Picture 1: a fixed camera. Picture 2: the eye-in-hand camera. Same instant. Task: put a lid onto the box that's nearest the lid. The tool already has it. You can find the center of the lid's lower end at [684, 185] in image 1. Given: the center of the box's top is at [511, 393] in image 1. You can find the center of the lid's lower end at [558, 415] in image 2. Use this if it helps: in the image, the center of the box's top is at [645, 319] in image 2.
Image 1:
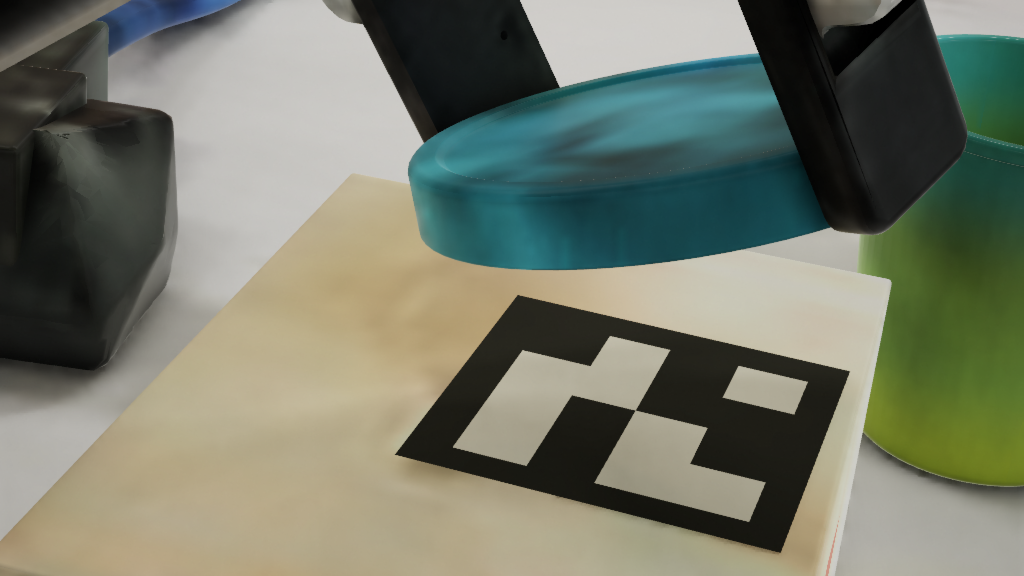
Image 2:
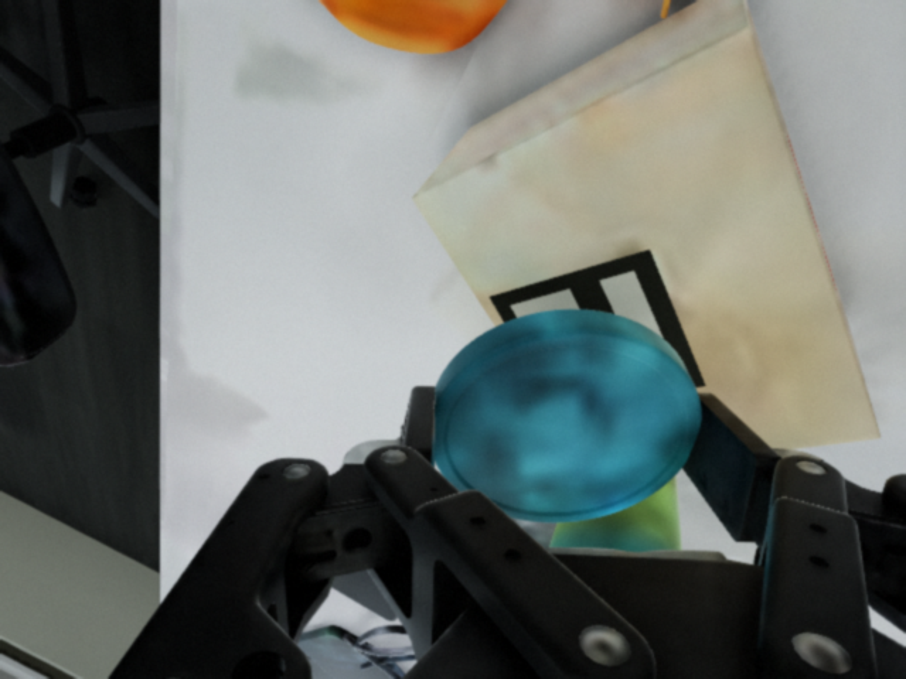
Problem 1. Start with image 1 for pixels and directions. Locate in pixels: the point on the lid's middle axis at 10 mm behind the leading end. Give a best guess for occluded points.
[672, 112]

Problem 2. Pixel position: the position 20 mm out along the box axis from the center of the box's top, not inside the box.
[523, 270]

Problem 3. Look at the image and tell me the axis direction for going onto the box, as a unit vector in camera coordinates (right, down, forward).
[-0.09, 0.89, 0.45]

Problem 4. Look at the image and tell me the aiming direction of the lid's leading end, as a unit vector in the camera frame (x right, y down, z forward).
[0.18, 0.94, 0.28]

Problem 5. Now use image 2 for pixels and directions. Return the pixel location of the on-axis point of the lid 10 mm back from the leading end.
[563, 441]

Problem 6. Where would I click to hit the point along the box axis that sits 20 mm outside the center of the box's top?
[640, 361]

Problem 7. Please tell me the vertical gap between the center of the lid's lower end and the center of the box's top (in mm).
38 mm

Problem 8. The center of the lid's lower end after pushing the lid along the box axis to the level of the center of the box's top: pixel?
[580, 332]

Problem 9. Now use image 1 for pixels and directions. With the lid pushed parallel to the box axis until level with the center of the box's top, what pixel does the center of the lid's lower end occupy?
[650, 431]

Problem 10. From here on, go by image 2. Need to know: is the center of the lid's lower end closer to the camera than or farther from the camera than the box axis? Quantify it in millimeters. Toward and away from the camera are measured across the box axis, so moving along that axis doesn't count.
Farther, 10 mm

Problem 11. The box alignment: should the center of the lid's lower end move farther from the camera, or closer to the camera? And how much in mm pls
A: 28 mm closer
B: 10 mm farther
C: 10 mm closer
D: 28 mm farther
C

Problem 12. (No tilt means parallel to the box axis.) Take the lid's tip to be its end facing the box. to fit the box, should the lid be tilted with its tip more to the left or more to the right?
right

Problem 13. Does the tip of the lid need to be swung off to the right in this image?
Yes.

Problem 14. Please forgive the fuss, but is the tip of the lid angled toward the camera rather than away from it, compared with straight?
No

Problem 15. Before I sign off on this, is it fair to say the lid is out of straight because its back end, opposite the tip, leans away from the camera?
No

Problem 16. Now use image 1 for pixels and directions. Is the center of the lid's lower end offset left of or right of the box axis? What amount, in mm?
Right, 20 mm

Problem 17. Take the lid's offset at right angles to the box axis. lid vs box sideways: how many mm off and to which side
20 mm, right
